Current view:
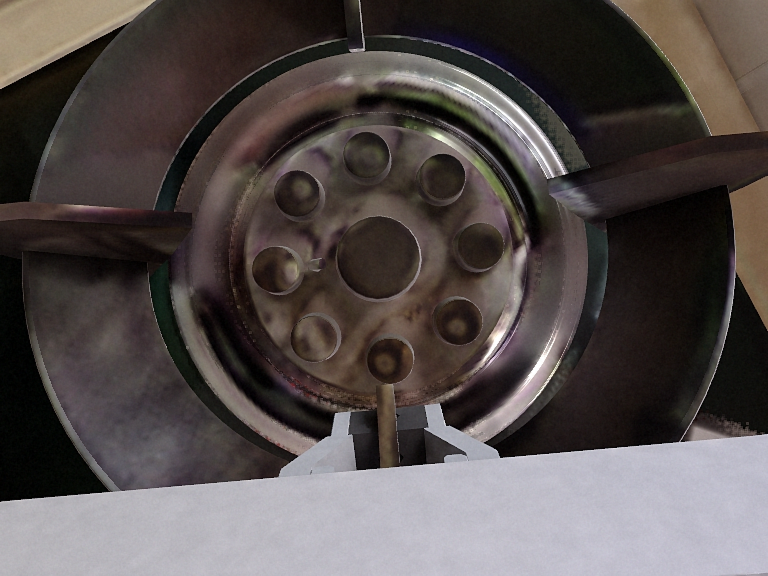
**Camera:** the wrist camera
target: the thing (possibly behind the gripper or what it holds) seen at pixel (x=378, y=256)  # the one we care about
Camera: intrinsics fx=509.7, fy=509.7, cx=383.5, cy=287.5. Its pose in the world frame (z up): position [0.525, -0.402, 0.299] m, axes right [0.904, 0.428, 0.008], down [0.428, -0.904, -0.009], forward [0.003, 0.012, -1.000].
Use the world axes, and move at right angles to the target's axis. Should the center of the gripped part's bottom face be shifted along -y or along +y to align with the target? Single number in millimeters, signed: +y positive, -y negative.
0.4

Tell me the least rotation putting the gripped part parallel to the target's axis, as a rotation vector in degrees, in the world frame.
[10, 7, 0]

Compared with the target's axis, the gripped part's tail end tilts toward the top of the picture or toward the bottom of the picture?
Up

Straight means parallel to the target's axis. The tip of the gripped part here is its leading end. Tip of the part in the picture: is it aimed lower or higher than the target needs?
lower

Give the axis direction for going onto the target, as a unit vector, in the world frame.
[0.00, 0.00, -1.00]

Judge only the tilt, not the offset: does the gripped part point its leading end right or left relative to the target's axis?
Right

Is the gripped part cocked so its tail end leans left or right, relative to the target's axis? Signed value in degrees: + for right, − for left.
-2.4

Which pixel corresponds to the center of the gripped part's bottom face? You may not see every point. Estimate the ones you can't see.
(377, 251)

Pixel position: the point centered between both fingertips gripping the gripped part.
(389, 426)

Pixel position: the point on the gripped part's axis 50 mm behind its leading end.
(369, 208)

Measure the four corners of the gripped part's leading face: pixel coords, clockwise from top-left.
(357, 23), (644, 226), (402, 539), (114, 276)

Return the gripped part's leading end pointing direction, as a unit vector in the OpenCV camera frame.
[0.04, 0.22, 0.98]

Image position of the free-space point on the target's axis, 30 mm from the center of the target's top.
(377, 252)

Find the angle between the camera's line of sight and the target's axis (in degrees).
4.0 deg

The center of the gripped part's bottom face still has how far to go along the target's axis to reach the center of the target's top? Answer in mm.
Can't tell exactly when looking along the axis: probably 24 to 51 mm. A look from the side would settle it.

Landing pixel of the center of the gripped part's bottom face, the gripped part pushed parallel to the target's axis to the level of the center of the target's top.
(377, 257)

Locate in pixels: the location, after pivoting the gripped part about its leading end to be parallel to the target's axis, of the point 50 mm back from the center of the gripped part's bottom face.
(376, 239)

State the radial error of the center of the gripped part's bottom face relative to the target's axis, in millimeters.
0.4 mm

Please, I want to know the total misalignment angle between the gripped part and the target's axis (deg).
12.3 deg
